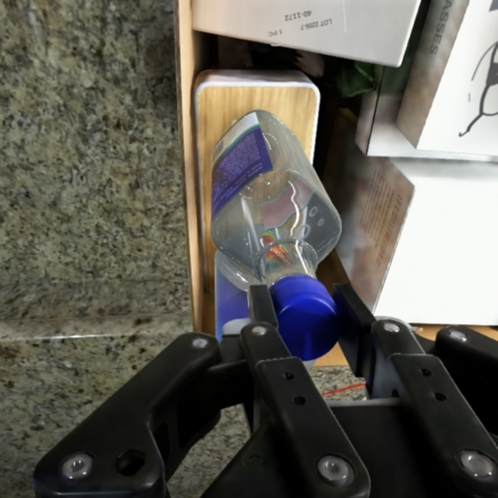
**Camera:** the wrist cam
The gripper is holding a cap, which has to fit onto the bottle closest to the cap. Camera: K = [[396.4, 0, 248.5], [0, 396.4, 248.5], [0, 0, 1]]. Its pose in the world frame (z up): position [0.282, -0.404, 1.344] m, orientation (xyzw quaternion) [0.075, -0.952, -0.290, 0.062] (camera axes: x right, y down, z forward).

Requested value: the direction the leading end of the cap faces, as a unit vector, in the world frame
[-0.07, 0.30, -0.95]
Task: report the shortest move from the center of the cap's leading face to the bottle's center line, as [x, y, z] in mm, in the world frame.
[0.9, -1.5, 0.0]
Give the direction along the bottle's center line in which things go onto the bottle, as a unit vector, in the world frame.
[0.00, 0.00, -1.00]
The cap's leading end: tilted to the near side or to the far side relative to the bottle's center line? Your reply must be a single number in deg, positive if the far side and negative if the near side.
17
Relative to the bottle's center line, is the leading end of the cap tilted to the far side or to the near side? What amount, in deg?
Far side, 17°
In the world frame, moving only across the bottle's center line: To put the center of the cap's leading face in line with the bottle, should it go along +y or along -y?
-y
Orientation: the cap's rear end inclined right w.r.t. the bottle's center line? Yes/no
Yes
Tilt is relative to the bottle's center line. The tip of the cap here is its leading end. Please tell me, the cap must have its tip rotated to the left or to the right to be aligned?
To the right.
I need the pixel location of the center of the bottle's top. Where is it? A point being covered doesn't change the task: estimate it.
[292, 293]
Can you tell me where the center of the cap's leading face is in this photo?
[296, 306]
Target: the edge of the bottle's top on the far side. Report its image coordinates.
[297, 312]
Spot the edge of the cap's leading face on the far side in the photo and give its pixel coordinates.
[304, 336]
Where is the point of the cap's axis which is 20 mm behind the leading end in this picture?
[305, 328]
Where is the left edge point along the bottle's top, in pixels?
[264, 299]
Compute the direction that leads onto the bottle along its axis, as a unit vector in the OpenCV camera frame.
[-0.08, -0.56, 0.82]
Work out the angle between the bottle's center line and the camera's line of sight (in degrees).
42°
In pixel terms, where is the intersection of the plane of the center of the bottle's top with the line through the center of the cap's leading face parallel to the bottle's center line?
[293, 295]
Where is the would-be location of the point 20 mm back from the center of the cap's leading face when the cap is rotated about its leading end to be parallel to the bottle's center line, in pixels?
[304, 340]
